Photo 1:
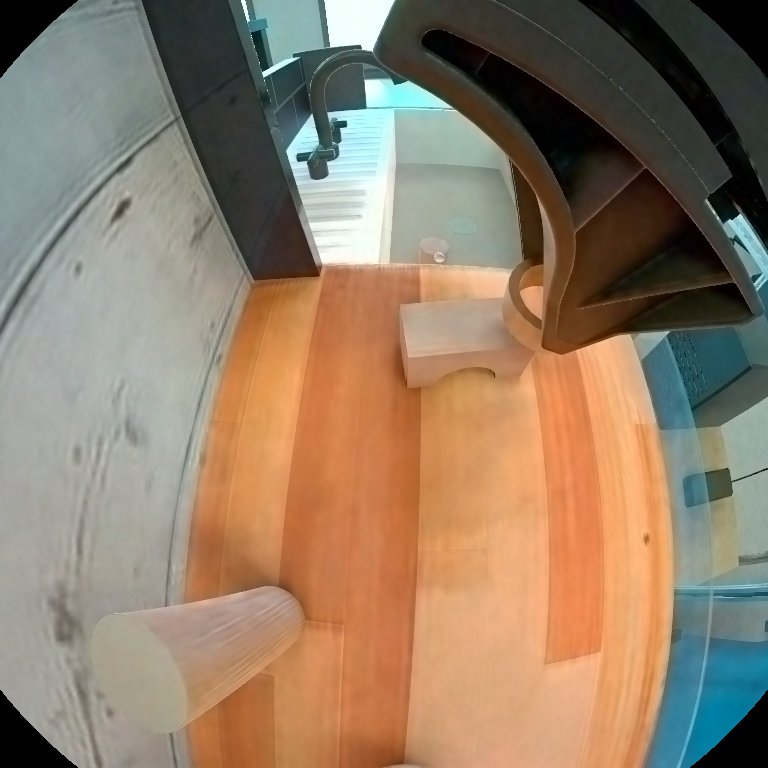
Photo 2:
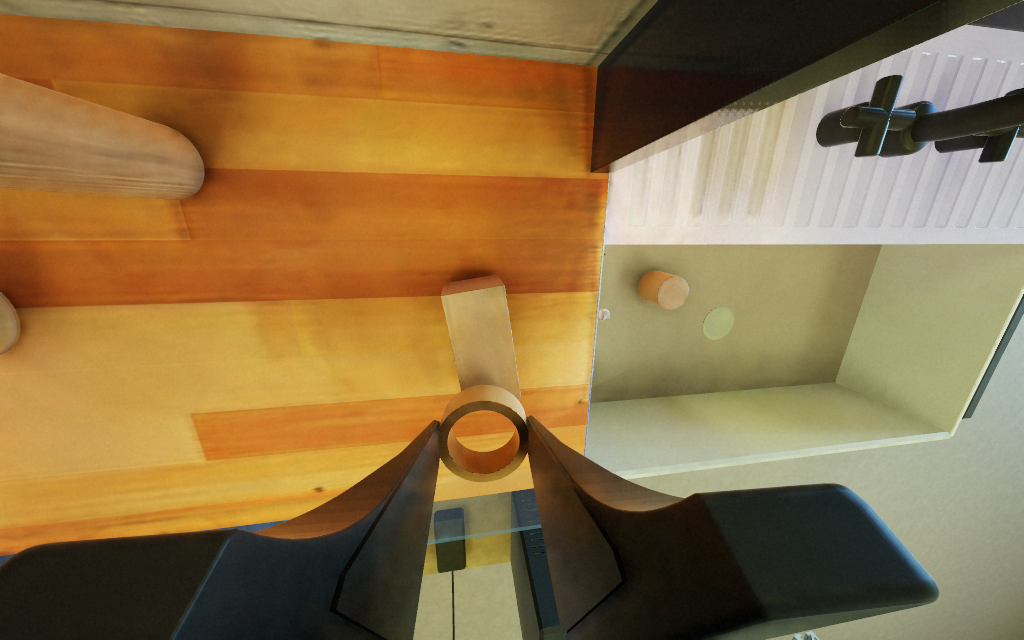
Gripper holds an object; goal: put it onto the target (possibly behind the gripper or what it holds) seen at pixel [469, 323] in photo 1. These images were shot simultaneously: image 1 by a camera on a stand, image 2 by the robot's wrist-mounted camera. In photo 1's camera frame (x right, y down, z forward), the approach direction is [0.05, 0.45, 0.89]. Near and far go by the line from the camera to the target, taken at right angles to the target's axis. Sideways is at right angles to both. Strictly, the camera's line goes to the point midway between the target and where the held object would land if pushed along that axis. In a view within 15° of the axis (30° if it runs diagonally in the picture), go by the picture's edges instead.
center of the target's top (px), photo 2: (484, 350)
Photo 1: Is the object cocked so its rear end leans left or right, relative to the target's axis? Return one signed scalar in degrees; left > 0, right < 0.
+1.1
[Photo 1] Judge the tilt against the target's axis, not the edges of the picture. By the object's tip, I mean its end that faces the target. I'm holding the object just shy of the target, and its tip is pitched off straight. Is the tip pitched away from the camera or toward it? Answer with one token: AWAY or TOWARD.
AWAY
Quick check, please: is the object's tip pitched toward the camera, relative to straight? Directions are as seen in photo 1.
No
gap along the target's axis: 11.7 mm
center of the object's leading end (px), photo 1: (545, 314)
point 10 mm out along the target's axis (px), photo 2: (485, 359)
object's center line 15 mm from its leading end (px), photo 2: (483, 442)
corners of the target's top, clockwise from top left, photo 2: (440, 295), (505, 284), (521, 398), (465, 410)
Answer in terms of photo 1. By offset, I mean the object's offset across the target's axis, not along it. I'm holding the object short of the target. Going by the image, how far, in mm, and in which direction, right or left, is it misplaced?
29.4 mm, right
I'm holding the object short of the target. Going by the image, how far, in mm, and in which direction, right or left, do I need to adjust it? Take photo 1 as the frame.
29.4 mm, left
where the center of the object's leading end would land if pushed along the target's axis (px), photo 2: (482, 409)
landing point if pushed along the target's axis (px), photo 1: (536, 329)
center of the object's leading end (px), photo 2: (484, 423)
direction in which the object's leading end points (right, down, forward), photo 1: [0.12, 0.37, 0.92]
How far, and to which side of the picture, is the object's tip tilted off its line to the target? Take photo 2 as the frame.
4.7° to the right
